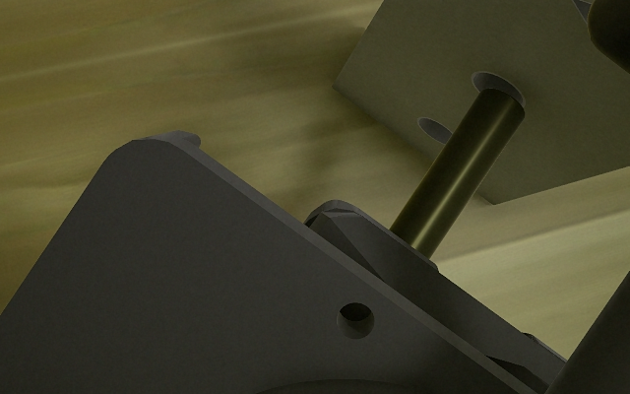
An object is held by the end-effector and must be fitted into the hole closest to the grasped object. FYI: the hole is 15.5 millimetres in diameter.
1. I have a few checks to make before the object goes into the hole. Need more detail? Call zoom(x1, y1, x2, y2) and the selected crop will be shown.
zoom(380, 60, 600, 280)
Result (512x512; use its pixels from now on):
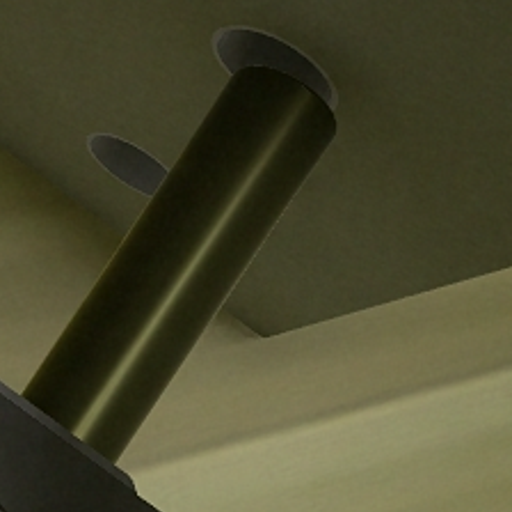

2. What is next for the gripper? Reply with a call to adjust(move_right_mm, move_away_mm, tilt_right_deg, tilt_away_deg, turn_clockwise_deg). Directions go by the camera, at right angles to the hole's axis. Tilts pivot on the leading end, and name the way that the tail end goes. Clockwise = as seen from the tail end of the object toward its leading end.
adjust(-3.1, 8.7, -1, 1, 0)

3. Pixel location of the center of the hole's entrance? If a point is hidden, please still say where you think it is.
(273, 71)

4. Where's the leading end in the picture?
(286, 100)

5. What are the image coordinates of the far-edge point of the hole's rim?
(258, 95)

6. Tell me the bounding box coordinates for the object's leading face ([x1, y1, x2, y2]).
[233, 61, 340, 138]

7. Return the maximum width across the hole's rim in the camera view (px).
131 px

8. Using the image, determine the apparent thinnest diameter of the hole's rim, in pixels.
58 px

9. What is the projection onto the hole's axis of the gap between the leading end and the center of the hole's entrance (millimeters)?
6 mm

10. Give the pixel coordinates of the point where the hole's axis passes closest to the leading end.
(246, 112)

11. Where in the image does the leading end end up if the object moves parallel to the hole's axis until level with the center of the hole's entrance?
(315, 57)

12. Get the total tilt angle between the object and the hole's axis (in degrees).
1.6°
